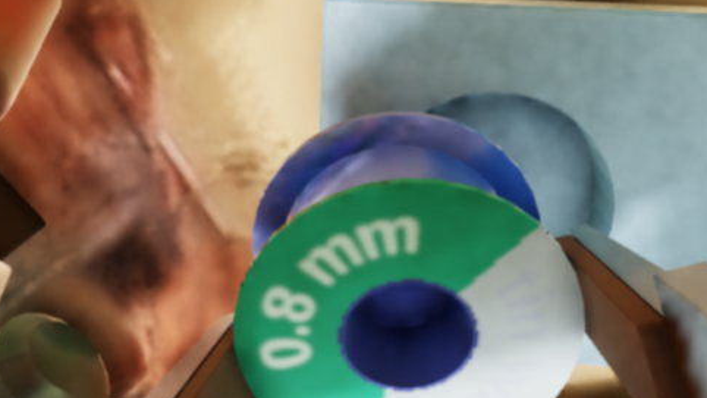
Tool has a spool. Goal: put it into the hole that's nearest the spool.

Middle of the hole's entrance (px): (490, 209)
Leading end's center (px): (395, 242)
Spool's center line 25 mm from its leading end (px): (407, 328)
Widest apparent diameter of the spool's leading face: 284 px
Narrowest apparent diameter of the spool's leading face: 241 px
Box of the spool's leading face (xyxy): [253, 111, 537, 354]
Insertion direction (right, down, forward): [0.09, -0.22, 0.97]
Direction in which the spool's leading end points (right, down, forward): [0.00, -0.37, 0.93]
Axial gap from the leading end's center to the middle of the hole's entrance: 33 mm
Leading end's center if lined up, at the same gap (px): (512, 272)
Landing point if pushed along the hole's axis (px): (396, 185)
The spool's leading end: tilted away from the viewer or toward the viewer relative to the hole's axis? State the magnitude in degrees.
Toward, 10°
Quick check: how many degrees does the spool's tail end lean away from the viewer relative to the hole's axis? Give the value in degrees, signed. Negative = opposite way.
10
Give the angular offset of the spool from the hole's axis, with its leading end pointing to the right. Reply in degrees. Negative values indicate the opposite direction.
-3
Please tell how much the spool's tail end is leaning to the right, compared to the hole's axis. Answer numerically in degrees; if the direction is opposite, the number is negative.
3
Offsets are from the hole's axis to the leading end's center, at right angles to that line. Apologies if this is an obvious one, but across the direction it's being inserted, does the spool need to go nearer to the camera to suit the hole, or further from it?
further
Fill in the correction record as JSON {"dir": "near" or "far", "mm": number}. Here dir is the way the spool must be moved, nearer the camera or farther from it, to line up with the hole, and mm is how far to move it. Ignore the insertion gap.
{"dir": "far", "mm": 10}
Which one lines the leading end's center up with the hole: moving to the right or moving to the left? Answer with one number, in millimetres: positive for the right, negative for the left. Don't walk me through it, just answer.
22
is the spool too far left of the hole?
yes
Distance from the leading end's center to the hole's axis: 24 mm
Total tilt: 10°
